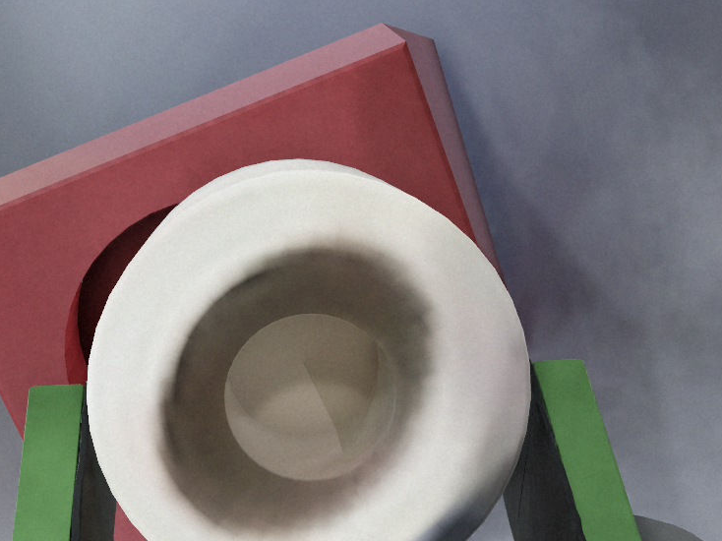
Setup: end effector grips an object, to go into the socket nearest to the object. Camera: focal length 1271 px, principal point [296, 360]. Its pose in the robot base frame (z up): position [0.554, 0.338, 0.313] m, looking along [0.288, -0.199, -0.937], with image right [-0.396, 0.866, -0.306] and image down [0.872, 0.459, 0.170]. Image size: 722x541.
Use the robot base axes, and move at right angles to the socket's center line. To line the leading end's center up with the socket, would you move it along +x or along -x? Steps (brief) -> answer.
Move right ≈ -12.4 mm, along [-0.43, 0.84, -0.34]
Move farther from the camera ≈ 12.6 mm, along [0.90, 0.40, -0.16]
x: -12.4 × -0.43 + 12.6 × 0.9 = 16.7 mm
Final answer: +x
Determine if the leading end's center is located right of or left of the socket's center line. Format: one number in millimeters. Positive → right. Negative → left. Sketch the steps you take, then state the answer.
Leading end at [296, 335], socket at [227, 355]
Gap along the axis ≈ 27.9 mm
Pushed straight in, it lands at [290, 288]
Its miss has a component of 66.1 px right
Scale that way ≈ 5.35 px/mm
Offset = 66.1 / 5.35 = 12.4 mm
Final answer: 12.4
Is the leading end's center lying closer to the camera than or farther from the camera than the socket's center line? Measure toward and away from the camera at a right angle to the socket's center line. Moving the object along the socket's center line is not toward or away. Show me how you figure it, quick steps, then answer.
Leading end at [296, 335], socket at [227, 355]
Gap along the axis ≈ 27.9 mm
Pushed straight in, it lands at [290, 288]
Its miss has a component of 64.0 px closer to the camera
Scale that way ≈ 5.1 px/mm
Offset = 64.0 / 5.1 = 12.5 mm
Final answer: Closer
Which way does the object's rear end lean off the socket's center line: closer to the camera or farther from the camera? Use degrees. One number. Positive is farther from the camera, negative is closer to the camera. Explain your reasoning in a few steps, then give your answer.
Leading end at [296, 335]
30 mm back along its center line: [304, 372]
If it were straight, that would be at [305, 401]
The difference has a component of 28.0 px closer to the camera
At about 6.59 px/mm, that's 28.0 / 6.59 = 4.2 mm
Its rear end leans asin(4.2 / 30) = 8° that way, so its leading end points farther from the camera
Final answer: -8
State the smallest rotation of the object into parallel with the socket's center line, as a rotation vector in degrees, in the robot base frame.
[-3, 7, -3]
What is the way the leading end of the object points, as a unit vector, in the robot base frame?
[0.13, -0.32, -0.94]
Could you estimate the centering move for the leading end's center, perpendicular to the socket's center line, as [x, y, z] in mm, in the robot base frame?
[16.6, -5.3, 2.2]
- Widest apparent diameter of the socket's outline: 323 px
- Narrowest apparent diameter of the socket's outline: 303 px
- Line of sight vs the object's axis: 10°
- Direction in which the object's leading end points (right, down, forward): [-0.04, -0.19, 0.98]
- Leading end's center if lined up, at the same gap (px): [225, 409]
